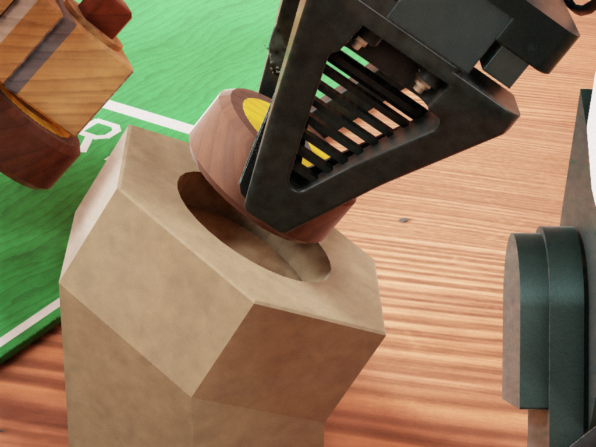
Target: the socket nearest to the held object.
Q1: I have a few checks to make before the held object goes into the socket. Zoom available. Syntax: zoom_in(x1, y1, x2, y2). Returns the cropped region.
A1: zoom_in(110, 40, 420, 350)
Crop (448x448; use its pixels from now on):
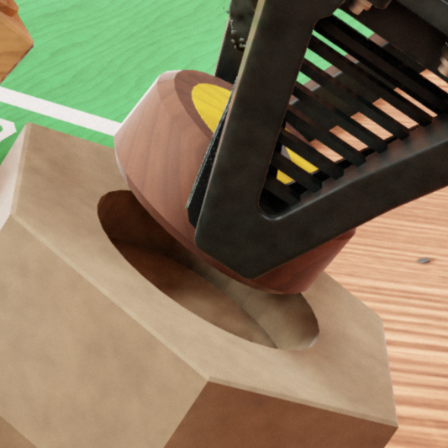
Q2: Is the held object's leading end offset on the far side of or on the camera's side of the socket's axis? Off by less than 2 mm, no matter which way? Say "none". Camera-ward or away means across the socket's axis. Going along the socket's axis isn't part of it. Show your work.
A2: Leading end at [206, 216], socket at [209, 268]
Gap along the axis ≈ 3.4 mm
Pushed straight in, it lands at [198, 229]
Its miss has a component of 26.9 px away from the camera
Scale that way ≈ 1.63 px/mm
Offset = 26.9 / 1.63 = 16.5 mm
Answer: far side
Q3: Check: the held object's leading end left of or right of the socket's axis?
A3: left
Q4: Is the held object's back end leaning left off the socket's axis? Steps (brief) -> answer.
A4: Leading end at [206, 216]
10 mm back along its center line: [235, 181]
If it were straight, that would be at [231, 178]
The difference has a component of 5.0 px right
At about 4.82 px/mm, that's 5.0 / 4.82 = 1.0 mm
Its back end leans asin(1.0 / 10) = 6° that way, so its leading end points left
Answer: no
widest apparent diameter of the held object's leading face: 237 px
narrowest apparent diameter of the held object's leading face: 76 px
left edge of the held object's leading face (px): [113, 141]
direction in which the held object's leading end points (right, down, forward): [-0.61, 0.73, 0.32]
